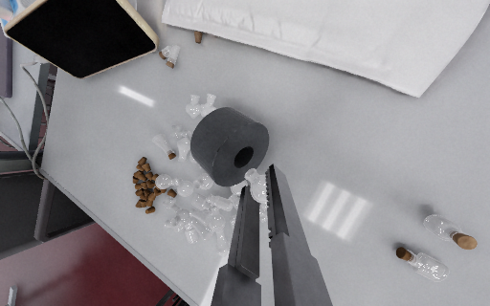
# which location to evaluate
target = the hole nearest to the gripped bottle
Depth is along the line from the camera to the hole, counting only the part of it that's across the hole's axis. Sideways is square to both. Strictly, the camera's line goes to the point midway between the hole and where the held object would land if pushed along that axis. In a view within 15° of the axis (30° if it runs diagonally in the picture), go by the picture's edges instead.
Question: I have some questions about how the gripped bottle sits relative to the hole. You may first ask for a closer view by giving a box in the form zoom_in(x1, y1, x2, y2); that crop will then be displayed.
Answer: zoom_in(200, 120, 300, 220)
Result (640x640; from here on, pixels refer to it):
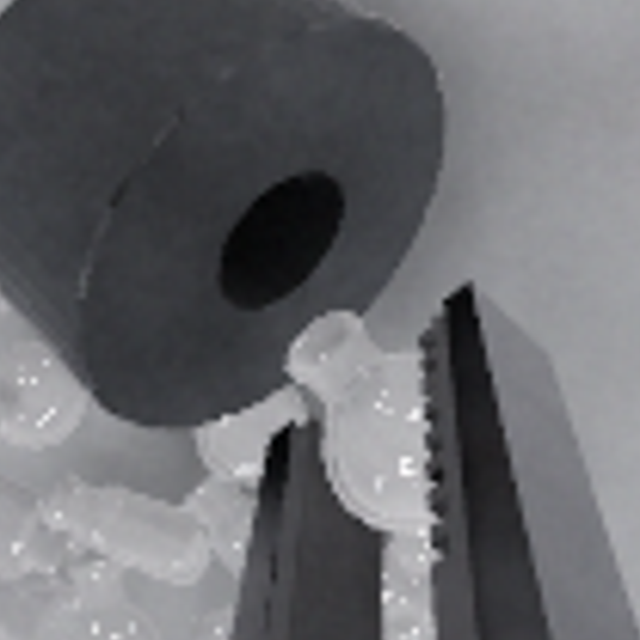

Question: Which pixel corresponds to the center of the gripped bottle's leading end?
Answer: (320, 342)

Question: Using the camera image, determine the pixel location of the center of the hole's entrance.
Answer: (283, 241)

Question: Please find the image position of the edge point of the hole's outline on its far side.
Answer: (315, 270)

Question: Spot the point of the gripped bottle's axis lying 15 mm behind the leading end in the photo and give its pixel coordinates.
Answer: (405, 435)

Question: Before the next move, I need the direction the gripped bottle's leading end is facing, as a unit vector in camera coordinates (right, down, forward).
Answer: [-0.57, -0.57, 0.59]

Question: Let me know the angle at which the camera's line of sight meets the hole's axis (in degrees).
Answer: 56 degrees

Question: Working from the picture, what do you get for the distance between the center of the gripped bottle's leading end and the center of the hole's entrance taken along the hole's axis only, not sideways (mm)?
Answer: 15 mm

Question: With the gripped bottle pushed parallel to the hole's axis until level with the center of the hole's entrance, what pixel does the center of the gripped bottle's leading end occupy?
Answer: (236, 270)

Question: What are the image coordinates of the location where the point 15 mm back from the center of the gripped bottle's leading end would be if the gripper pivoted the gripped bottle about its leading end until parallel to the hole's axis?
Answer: (417, 425)

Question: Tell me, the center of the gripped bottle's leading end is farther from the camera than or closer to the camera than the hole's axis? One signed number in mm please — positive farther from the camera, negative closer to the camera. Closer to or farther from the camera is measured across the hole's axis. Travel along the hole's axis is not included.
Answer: -4

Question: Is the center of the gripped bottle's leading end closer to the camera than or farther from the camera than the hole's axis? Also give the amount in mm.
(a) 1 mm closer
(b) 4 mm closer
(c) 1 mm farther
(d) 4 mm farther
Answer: b

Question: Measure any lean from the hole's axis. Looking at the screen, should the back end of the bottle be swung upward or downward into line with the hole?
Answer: upward
